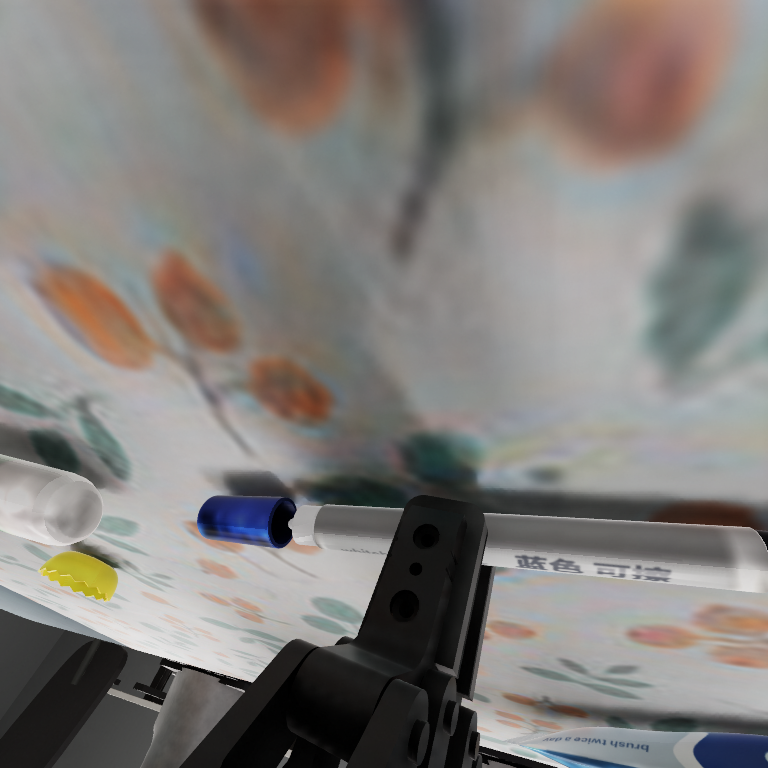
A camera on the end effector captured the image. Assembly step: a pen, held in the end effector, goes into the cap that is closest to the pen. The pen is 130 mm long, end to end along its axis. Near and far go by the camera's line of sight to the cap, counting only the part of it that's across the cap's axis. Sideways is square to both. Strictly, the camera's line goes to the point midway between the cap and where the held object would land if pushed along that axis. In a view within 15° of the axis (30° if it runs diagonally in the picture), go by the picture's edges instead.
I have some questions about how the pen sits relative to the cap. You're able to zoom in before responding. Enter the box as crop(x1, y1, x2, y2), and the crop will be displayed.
crop(190, 420, 370, 600)
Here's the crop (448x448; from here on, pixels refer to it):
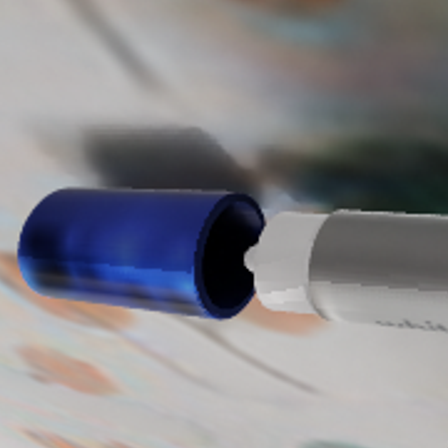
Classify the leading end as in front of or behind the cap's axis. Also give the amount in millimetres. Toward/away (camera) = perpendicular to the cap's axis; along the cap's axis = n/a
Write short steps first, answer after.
Leading end at [246, 257], cap at [234, 254]
Gap along the axis ≈ 0.9 mm
Pushed straight in, it lands at [241, 257]
Its miss has a component of 7.2 px away from the viewer
Scale that way ≈ 4.31 px/mm
Offset = 7.2 / 4.31 = 1.7 mm
Answer: Behind, 1.7 mm
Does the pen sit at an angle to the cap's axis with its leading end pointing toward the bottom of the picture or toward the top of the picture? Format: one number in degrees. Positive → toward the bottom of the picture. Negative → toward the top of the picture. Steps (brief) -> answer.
Leading end at [246, 257]
20 mm back along its center line: [378, 268]
If it were straight, that would be at [377, 268]
The difference has a component of 0.3 px toward the top of the picture
At about 8.33 px/mm, that's 0.3 / 8.33 = 0.0 mm
Its tail end leans asin(0.0 / 20) = 0° that way
Answer: 0
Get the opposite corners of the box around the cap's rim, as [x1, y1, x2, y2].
[202, 202, 264, 309]
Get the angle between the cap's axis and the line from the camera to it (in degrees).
55°
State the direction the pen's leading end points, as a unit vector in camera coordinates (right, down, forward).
[-0.93, 0.06, 0.36]
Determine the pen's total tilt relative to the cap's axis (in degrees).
0°
